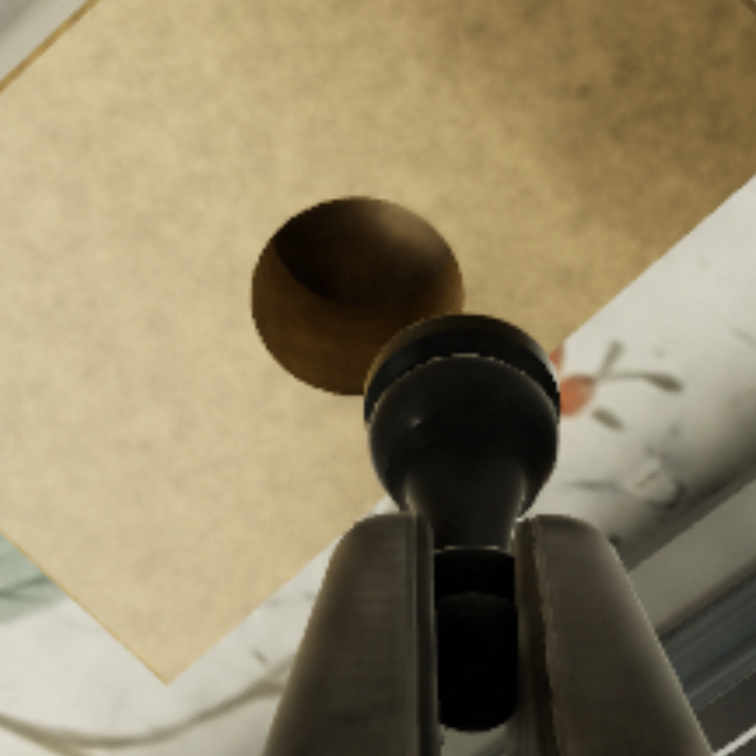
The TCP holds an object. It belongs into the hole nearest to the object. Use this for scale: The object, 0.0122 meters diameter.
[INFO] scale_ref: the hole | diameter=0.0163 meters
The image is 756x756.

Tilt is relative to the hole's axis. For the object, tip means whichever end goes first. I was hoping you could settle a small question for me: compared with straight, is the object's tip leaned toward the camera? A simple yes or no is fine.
Yes
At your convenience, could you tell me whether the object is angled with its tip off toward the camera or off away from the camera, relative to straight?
Toward
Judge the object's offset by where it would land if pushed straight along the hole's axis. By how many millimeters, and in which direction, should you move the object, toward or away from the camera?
5 mm away from the camera
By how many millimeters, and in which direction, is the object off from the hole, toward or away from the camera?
5 mm toward the camera
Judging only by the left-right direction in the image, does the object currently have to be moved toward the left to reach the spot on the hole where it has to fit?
Yes
